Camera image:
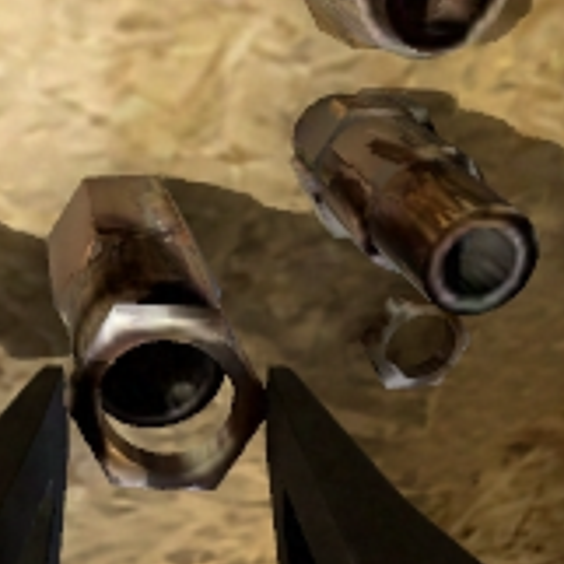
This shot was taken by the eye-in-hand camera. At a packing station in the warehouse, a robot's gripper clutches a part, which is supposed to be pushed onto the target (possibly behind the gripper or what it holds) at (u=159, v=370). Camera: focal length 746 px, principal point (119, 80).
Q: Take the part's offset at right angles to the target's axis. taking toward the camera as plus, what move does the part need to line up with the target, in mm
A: -2 mm
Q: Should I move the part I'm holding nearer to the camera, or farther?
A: I should move it farther.
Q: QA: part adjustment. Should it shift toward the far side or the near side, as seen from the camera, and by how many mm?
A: Far side, 2 mm
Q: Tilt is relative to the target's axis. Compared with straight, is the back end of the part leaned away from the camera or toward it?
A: Toward the camera
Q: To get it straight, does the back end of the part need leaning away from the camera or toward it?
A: Away from the camera
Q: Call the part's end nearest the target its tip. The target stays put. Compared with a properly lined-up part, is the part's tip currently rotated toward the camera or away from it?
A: The tip is rotated 13° away from the camera.
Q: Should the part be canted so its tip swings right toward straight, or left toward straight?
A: Left
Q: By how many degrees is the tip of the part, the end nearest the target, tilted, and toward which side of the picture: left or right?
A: 8° to the right
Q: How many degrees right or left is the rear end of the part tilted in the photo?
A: 8° left.
